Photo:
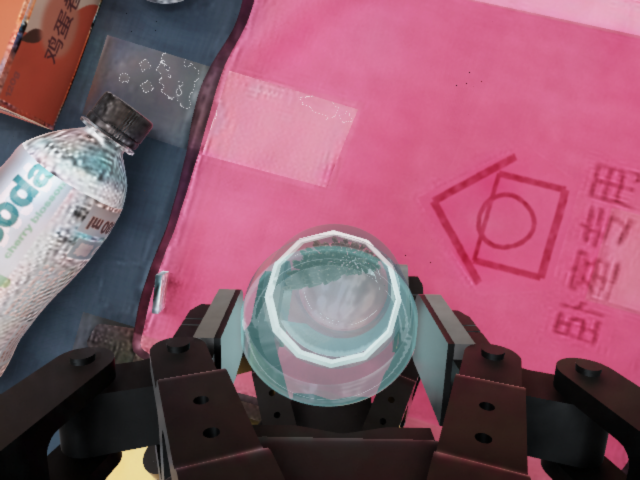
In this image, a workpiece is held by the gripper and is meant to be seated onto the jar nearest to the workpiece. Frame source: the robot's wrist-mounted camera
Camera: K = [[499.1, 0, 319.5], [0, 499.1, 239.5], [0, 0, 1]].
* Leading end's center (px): [328, 314]
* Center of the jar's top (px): [332, 298]
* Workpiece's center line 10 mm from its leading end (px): [328, 329]
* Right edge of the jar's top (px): [400, 298]
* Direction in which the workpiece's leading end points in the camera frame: [-0.01, -0.32, 0.95]
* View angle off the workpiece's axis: 27 degrees
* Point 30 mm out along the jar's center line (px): [326, 304]
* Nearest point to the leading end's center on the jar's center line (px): [329, 301]
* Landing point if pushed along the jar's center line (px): [330, 310]
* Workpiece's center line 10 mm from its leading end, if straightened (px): [326, 316]
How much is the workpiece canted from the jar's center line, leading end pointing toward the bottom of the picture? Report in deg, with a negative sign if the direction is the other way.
-22
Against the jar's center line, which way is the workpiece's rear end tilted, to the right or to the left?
Right
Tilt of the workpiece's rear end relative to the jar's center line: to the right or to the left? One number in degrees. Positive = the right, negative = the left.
5
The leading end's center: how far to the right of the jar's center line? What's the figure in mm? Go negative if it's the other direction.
-0.5
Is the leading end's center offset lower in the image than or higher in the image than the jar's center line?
Lower
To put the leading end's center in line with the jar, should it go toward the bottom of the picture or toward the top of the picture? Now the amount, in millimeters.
4.2 mm up
